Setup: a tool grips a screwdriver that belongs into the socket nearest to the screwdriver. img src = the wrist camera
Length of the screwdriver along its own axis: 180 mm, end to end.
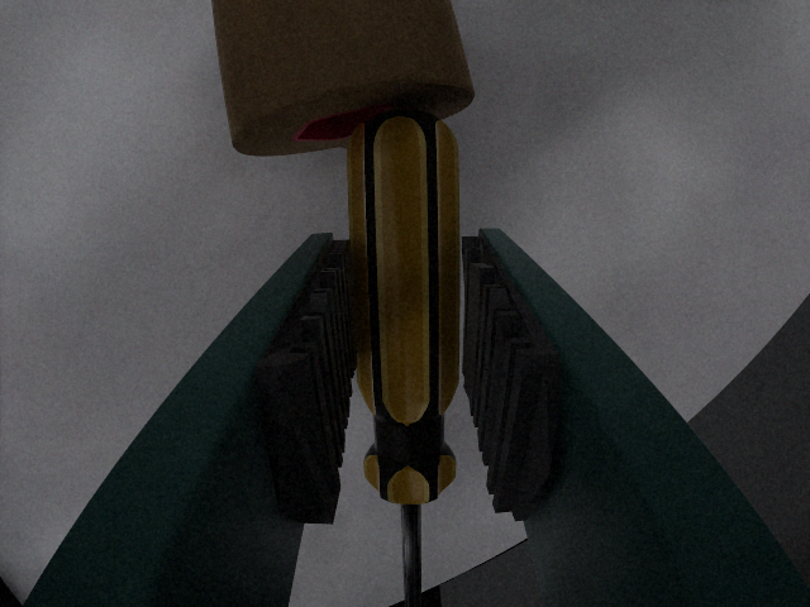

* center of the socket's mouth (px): [354, 124]
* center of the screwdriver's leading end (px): [401, 110]
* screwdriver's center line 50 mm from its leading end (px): [407, 366]
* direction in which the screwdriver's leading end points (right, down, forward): [-0.02, -0.97, -0.22]
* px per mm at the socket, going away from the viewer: 1.0

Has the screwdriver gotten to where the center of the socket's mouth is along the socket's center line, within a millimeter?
yes
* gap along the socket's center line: 0.6 mm
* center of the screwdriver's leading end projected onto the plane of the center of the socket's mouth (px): [400, 107]

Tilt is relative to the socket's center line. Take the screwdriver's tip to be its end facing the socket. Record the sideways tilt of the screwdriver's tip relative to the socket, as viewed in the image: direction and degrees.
Right, 10°

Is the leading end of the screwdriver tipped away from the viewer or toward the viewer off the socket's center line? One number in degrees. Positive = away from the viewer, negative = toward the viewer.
1

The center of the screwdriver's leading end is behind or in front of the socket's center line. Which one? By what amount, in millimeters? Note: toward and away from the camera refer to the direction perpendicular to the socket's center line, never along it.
in front, 6.8 mm

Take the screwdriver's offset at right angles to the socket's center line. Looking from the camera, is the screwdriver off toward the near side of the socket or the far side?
Near side

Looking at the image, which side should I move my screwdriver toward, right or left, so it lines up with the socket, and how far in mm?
Left, 9.5 mm
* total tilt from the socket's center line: 10°
